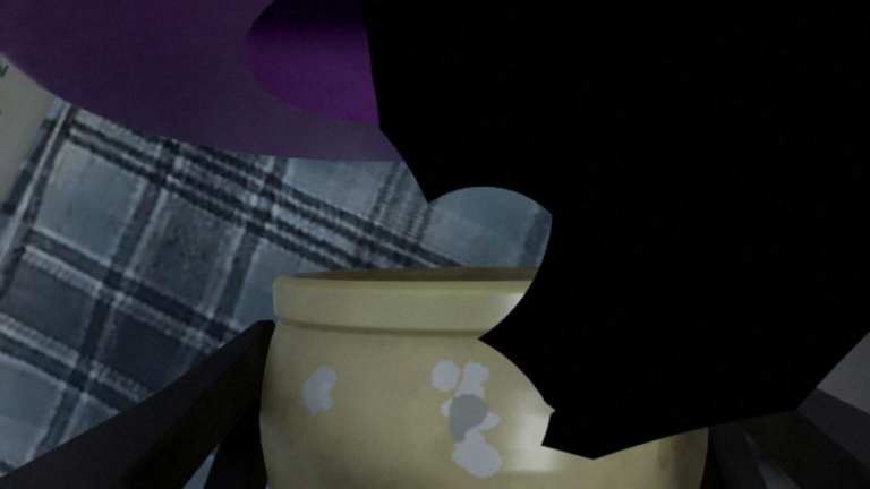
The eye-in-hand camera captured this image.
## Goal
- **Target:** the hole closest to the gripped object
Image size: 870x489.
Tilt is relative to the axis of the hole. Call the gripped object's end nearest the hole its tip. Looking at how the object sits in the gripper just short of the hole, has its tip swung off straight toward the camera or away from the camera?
Its tip has swung 5° toward the camera.
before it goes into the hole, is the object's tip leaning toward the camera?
yes
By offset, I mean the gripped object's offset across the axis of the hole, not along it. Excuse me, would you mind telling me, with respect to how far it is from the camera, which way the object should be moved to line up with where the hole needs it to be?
Nearer the camera
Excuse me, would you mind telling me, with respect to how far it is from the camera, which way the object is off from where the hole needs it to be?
Too far from the camera
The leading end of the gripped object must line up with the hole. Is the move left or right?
Right
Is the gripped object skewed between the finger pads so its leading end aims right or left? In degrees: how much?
0°
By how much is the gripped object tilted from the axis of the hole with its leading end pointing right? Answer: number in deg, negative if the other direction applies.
5
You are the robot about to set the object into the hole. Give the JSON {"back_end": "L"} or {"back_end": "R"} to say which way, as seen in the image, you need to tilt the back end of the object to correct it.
{"back_end": "R"}
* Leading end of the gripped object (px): (478, 271)
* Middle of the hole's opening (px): (492, 57)
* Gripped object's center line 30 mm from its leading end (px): (479, 441)
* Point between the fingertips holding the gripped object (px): (477, 344)
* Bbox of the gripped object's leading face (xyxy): [273, 266, 689, 281]
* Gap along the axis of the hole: 34 mm
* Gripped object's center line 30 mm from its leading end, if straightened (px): (493, 444)
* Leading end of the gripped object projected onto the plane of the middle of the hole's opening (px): (461, 87)
